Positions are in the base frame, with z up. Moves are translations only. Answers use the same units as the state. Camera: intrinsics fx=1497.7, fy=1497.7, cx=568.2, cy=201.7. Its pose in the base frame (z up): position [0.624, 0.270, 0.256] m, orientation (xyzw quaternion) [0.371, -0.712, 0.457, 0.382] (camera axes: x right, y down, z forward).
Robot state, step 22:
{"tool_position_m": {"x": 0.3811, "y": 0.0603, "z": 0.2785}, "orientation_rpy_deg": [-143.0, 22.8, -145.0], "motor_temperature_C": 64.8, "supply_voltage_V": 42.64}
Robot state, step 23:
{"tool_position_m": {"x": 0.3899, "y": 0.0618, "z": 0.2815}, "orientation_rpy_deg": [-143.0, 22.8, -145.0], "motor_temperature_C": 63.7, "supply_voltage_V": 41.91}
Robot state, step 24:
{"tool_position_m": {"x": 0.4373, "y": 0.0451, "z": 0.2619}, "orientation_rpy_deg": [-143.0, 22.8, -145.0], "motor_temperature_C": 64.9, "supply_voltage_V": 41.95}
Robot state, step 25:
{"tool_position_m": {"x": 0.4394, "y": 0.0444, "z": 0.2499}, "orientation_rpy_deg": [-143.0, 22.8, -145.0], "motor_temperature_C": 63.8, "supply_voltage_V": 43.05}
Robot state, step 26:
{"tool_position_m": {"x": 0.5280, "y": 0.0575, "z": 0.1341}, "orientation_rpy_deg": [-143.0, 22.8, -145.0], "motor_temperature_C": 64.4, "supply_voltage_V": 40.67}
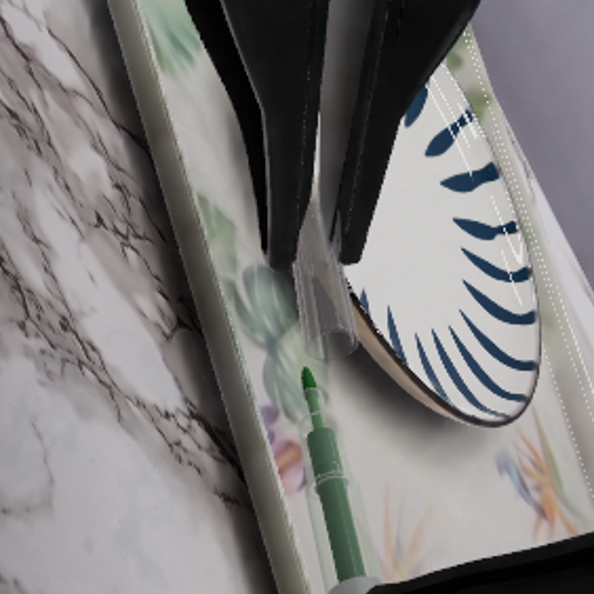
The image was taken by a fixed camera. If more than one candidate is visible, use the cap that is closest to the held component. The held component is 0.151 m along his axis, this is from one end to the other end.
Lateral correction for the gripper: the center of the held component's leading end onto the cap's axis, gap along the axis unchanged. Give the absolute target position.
{"x": 0.5265, "y": 0.0555, "z": 0.1391}
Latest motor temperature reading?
64.4 C
